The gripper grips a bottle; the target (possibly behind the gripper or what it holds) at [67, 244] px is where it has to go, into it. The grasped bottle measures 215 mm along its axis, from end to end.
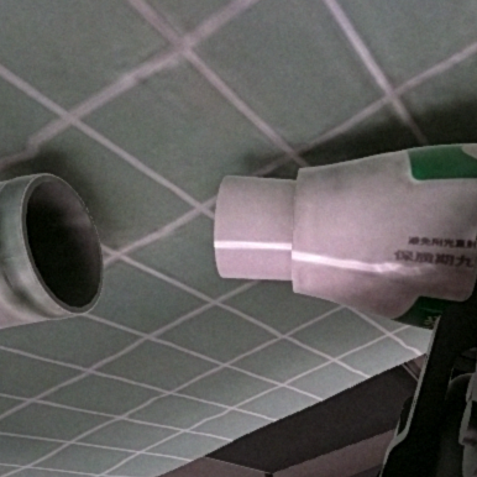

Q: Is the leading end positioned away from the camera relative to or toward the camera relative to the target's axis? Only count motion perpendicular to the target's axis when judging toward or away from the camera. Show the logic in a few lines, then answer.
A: Leading end at [226, 226], target at [67, 244]
Gap along the axis ≈ 38.2 mm
Pushed straight in, it lands at [87, 251]
Its miss has a component of 17.2 px away from the camera
Scale that way ≈ 1.83 px/mm
Offset = 17.2 / 1.83 = 9.4 mm
Answer: away
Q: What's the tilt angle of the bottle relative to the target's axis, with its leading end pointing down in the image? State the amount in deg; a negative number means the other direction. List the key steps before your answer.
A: Leading end at [226, 226]
50 mm back along its center line: [394, 235]
If it were straight, that would be at [392, 197]
The difference has a component of 38.4 px down in the image
At about 3.23 px/mm, that's 38.4 / 3.23 = 11.9 mm
Its tail end leans asin(11.9 / 50) = 14° that way, so its leading end points up in the image
Answer: -14
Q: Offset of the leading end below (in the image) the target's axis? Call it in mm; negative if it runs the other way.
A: +2.7
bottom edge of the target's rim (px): [84, 306]
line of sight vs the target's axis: 65°
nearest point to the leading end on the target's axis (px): [217, 218]
